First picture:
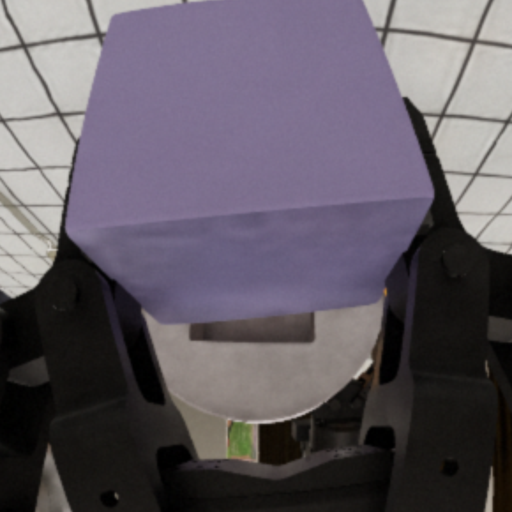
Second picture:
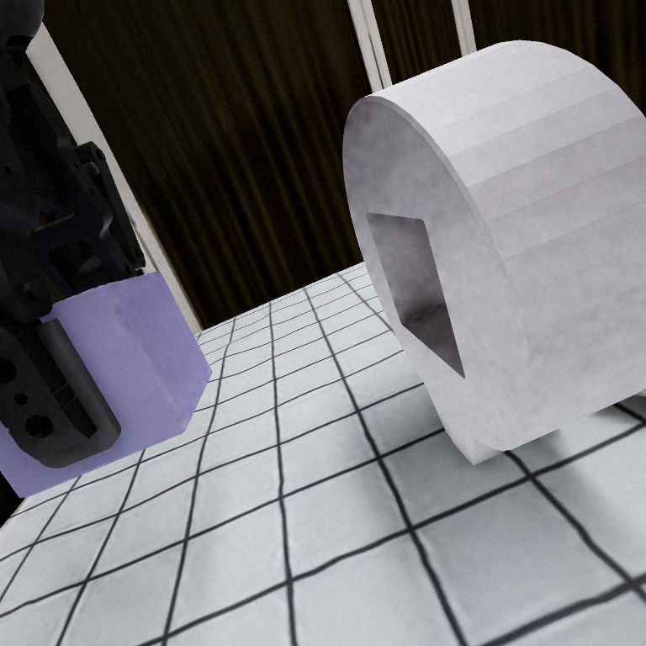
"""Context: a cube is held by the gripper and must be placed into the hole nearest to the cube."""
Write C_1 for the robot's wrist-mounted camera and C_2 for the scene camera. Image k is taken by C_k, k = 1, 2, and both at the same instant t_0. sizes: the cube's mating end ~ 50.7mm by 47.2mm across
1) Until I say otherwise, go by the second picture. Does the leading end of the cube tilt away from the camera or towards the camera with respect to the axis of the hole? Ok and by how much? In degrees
towards, 0.1°
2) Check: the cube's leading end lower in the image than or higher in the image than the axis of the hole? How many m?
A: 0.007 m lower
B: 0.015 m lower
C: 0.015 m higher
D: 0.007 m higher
C
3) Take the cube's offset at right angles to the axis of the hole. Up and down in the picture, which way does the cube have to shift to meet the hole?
Down
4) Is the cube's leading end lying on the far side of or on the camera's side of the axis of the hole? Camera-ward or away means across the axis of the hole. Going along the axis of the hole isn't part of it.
far side
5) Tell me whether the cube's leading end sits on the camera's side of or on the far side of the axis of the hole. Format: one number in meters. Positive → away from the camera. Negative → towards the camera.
0.004
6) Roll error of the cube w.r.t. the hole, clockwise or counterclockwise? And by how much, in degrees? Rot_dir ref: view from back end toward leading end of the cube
counterclockwise, 6.8°
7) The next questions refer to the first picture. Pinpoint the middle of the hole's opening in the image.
[253, 286]
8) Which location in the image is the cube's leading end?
[260, 227]
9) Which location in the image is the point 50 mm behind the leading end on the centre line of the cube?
[244, 74]
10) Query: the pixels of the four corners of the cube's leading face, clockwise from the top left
[163, 161], [343, 145], [377, 305], [160, 327]
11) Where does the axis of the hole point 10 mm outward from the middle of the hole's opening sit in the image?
[251, 278]
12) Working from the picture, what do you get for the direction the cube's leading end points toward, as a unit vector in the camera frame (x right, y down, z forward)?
[-0.03, 0.46, 0.89]
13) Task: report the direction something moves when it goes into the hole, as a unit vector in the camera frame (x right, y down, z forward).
[-0.03, 0.45, 0.89]
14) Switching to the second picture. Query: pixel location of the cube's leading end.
[172, 339]
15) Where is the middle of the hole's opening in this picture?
[409, 285]
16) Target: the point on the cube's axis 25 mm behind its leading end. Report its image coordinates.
[103, 368]
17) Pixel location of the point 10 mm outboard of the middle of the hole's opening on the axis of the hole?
[382, 297]
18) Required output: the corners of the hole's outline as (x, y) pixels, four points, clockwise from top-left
[364, 211], [424, 219], [466, 380], [400, 323]
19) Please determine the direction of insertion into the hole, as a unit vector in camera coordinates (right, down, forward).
[0.92, -0.39, 0.03]
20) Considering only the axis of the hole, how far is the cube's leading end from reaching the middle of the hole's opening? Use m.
0.081 m
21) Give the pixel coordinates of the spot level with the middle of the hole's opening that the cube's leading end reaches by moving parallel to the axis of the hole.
[390, 247]
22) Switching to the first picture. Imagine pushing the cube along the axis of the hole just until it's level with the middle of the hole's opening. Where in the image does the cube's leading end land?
[270, 315]
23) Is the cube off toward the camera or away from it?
toward
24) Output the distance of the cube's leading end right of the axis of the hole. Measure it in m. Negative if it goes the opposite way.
0.005
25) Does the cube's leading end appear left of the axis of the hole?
no
